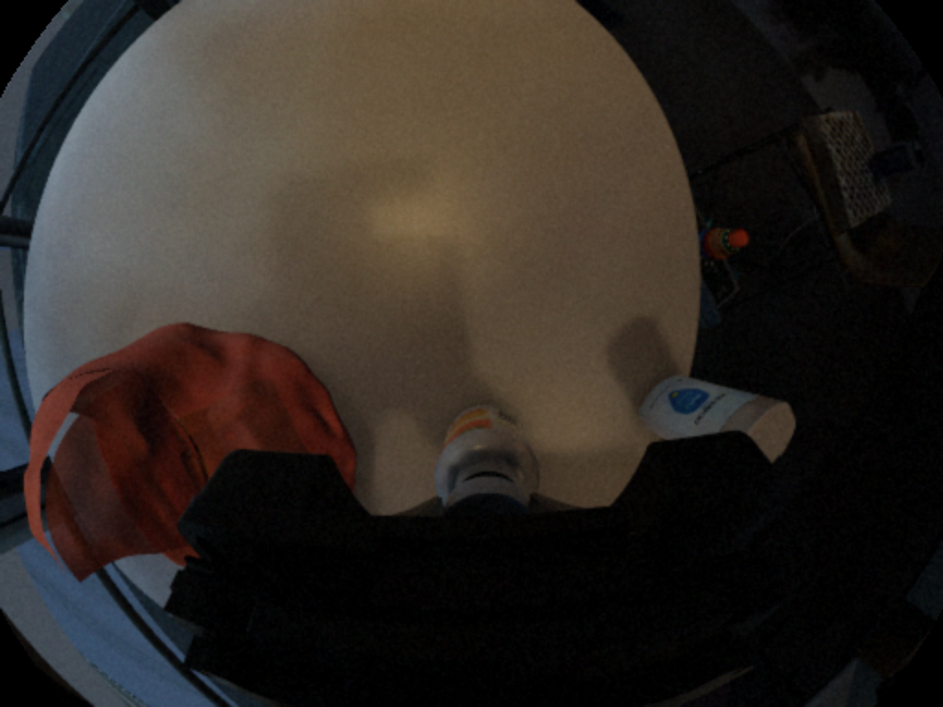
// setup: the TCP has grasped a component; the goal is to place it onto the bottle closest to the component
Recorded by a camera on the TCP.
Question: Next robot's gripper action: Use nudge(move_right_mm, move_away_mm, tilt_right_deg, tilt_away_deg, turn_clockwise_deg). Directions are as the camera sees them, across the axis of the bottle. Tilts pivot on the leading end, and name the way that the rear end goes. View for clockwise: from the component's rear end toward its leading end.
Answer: nudge(0.4, -2.5, 0, -7, 0)
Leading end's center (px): [487, 511]
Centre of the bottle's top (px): [487, 501]
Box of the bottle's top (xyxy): [454, 471, 521, 528]
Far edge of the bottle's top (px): [488, 529]
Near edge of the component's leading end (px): [486, 476]
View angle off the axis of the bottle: 27°
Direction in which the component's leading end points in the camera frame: [0.03, -0.19, 0.98]
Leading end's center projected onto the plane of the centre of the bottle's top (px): [487, 505]
